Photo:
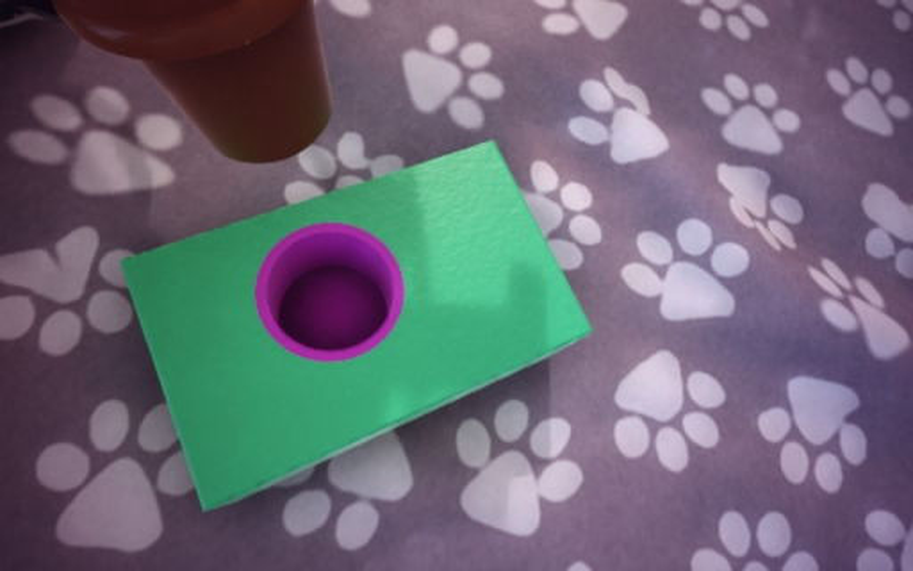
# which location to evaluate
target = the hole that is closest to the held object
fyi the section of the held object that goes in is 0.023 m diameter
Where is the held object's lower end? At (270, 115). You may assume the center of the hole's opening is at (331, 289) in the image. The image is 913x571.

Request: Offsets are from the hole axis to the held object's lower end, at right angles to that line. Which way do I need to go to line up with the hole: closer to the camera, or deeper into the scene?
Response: Closer to the camera.
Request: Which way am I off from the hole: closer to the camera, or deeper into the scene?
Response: Deeper into the scene.
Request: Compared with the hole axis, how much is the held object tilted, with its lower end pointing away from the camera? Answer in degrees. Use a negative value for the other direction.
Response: -8
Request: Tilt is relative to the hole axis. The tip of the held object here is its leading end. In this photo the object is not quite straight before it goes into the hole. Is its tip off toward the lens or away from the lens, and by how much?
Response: Toward the lens, 8°
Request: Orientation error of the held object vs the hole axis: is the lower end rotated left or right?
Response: right
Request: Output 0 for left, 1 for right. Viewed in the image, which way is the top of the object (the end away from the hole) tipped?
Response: 0
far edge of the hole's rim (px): (321, 232)
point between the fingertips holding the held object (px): (204, 7)
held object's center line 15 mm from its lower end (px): (232, 37)
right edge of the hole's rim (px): (392, 279)
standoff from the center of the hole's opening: 30 mm
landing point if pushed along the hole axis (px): (289, 202)
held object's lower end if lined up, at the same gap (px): (325, 228)
